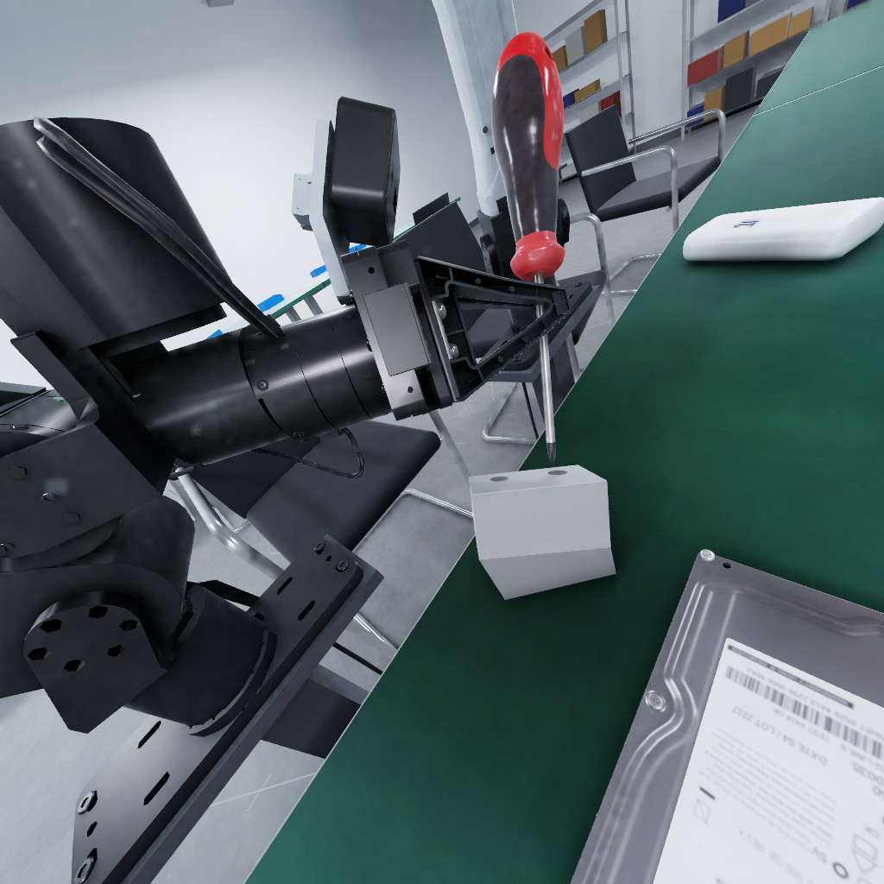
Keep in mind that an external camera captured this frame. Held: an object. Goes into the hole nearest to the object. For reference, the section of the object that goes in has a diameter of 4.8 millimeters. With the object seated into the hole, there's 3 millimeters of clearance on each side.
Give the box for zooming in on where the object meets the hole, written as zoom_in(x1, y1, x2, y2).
zoom_in(510, 390, 610, 490)
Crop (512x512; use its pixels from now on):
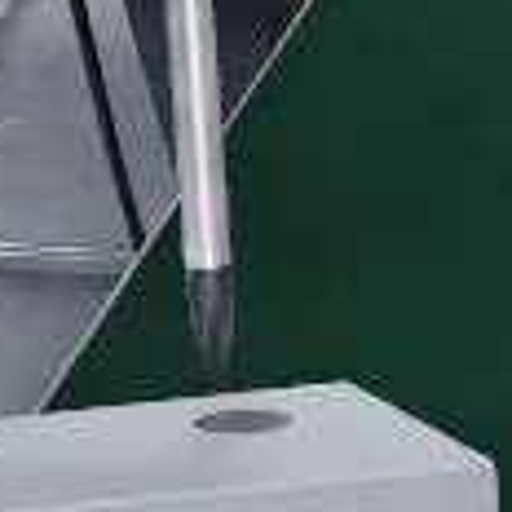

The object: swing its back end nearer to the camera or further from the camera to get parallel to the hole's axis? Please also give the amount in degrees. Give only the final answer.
0.9° nearer

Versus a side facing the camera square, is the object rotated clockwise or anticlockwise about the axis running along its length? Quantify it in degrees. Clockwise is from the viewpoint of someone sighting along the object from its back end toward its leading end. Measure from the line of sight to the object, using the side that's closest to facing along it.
Hard to tell from this view: somewhere between 1.0° anticlockwise and 47.0° anticlockwise. I'd look again from closer, or from another side.

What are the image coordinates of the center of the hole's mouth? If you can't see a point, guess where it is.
(242, 421)

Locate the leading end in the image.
(217, 390)

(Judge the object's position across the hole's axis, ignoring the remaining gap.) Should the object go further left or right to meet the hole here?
right

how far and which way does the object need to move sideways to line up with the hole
2.4 mm right

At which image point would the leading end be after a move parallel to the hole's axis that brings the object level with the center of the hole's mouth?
(220, 428)

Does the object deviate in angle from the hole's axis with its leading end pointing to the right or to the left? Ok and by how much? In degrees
0.6° left

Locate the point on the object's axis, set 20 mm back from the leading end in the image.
(205, 210)

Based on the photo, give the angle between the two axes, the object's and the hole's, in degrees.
1.1
